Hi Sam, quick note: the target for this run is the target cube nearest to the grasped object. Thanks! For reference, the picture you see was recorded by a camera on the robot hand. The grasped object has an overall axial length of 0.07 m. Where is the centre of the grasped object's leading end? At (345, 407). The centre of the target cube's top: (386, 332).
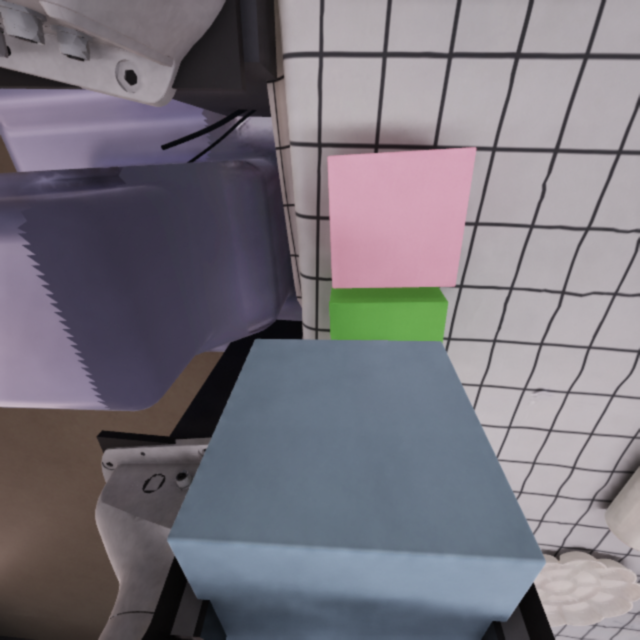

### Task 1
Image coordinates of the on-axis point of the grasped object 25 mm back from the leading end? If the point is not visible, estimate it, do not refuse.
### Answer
(345, 458)
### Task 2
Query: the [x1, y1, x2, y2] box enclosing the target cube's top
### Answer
[328, 301, 449, 360]
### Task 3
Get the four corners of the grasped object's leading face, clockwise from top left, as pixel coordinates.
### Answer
(254, 337), (441, 340), (417, 462), (273, 456)
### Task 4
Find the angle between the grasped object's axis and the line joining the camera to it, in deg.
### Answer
45
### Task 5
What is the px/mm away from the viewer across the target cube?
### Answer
1.4
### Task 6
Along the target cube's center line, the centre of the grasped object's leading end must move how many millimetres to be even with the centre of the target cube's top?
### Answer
71.2 mm
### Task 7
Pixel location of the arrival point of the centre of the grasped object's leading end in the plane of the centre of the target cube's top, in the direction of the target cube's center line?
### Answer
(347, 327)
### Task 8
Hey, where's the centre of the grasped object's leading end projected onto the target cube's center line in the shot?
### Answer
(402, 415)
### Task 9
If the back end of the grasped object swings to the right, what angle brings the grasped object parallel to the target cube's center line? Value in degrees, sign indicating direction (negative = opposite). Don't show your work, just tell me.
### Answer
-1
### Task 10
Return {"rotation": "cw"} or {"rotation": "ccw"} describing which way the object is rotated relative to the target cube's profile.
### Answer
{"rotation": "cw"}
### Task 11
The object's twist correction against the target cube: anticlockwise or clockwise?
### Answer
The twist correction is anticlockwise.
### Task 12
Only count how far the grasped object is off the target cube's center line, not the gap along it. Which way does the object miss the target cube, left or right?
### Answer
left
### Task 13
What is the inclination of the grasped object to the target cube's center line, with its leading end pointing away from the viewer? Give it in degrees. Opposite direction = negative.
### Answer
-3
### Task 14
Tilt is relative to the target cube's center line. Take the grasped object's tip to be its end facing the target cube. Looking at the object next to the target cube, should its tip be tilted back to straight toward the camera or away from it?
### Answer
Its tip should be tilted back away from the camera.
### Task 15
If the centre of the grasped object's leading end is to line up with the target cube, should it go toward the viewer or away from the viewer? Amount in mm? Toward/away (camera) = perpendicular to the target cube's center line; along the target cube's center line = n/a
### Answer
6.0 mm away
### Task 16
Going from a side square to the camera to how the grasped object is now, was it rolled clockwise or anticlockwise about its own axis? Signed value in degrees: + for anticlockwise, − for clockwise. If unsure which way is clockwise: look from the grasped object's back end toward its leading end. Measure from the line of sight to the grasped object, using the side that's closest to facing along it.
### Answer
-1
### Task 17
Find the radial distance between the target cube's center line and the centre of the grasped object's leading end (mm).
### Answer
24.3
